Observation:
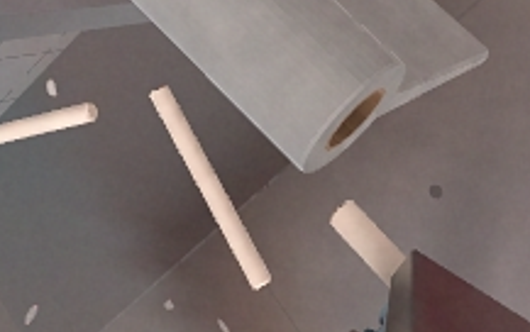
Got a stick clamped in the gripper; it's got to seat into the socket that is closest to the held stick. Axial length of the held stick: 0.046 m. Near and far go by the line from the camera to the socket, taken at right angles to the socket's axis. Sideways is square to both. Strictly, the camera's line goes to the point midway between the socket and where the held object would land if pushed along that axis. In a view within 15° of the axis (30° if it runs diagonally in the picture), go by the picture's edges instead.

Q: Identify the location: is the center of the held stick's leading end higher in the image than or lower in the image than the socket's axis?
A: lower
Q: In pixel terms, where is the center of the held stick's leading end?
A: [339, 210]
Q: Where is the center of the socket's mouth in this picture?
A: [355, 119]
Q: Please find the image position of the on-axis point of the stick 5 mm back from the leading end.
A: [365, 237]
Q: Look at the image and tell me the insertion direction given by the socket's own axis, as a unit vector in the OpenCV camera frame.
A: [-0.72, -0.64, 0.28]
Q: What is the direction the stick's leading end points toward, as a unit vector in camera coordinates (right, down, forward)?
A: [-0.68, -0.61, 0.42]
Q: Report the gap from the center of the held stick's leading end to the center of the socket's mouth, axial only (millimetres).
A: 6.5 mm
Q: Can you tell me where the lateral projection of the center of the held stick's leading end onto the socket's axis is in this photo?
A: [390, 152]
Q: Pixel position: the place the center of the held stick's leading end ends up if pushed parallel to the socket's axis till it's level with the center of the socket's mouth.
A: [305, 175]
